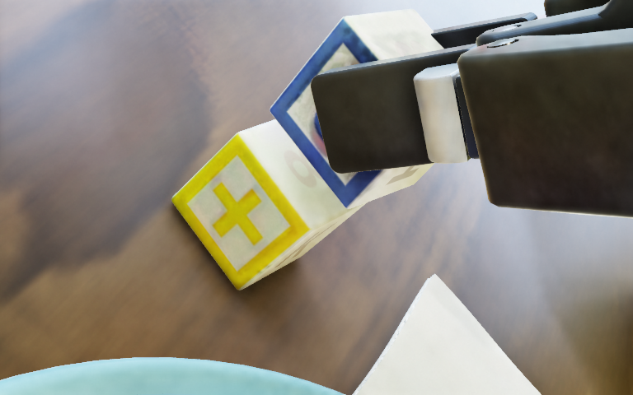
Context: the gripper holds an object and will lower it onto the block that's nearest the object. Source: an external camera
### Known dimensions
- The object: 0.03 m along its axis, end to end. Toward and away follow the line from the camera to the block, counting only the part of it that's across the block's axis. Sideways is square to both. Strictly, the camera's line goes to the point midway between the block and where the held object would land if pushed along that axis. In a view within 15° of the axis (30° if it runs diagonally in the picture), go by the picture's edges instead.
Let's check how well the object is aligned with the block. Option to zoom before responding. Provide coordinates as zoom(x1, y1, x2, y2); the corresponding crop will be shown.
zoom(150, 20, 460, 330)
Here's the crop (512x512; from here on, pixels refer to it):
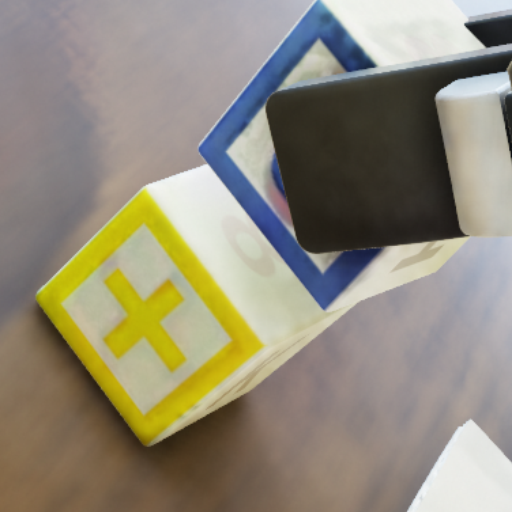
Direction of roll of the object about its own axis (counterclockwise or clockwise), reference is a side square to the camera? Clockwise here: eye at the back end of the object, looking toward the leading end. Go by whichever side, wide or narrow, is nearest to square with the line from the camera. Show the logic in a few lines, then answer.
Across its leading end, its midline runs from (254,135) to (383,295)
Square to the camera, that would run from (238,143) to (397,284)
So it's rolled about 18° clockwise
Answer: clockwise
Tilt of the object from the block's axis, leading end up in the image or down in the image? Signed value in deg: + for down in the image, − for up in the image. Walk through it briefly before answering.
Leading end at (317,213)
10 mm back along its center line: (359,167)
If it were straight, that would be at (363,172)
The difference has a component of 6.9 px up in the image
At about 7.23 px/mm, that's 6.9 / 7.23 = 1.0 mm
Its back end leans asin(1.0 / 10) = 6° that way, so its leading end points down in the image
Answer: 6
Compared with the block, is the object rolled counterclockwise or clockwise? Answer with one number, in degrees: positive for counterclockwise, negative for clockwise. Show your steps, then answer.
Across its leading end, its midline runs from (254,135) to (383,295)
Matched to the block, that would run from (248,136) to (388,292)
So it's rolled about 6° clockwise
Answer: -6
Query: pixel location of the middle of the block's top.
(261,241)
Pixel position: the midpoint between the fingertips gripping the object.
(349,137)
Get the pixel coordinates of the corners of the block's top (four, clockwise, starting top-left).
(144,183), (253,141), (369,293), (270,351)
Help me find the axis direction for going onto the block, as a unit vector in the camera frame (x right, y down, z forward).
[-0.62, 0.54, 0.57]
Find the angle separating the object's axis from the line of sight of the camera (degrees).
59°
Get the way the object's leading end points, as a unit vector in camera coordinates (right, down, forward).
[-0.56, 0.61, 0.56]
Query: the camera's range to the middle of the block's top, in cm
25.1 cm
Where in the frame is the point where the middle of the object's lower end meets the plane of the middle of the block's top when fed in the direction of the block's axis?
(272,254)
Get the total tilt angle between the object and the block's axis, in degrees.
6°
